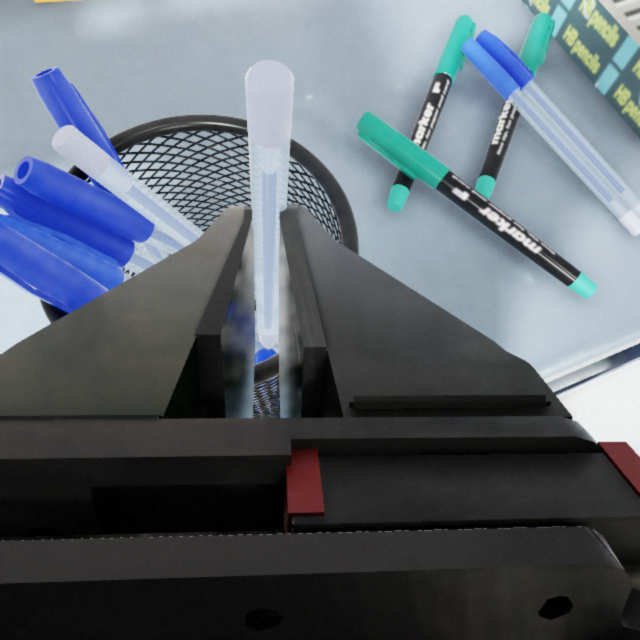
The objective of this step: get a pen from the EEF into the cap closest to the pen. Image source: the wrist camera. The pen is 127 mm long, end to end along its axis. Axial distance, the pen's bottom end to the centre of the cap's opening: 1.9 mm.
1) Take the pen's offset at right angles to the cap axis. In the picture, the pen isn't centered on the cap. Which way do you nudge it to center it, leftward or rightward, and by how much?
Leftward, 1 mm

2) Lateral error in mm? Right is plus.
1 mm

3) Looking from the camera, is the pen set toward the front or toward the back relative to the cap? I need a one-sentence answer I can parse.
It is set toward the back.

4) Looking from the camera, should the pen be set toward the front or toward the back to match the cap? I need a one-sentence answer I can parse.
It should be set toward the front.

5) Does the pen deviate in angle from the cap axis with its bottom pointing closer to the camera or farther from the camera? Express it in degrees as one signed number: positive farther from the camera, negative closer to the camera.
0

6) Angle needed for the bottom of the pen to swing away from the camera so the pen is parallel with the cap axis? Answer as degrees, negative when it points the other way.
0
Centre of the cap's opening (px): x=266, y=359
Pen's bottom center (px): x=268, y=350
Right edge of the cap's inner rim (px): x=276, y=359
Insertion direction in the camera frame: [-0.08, 0.38, 0.92]
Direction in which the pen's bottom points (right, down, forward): [-0.09, 0.38, 0.92]
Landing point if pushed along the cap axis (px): x=268, y=352
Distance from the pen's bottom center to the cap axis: 3 mm
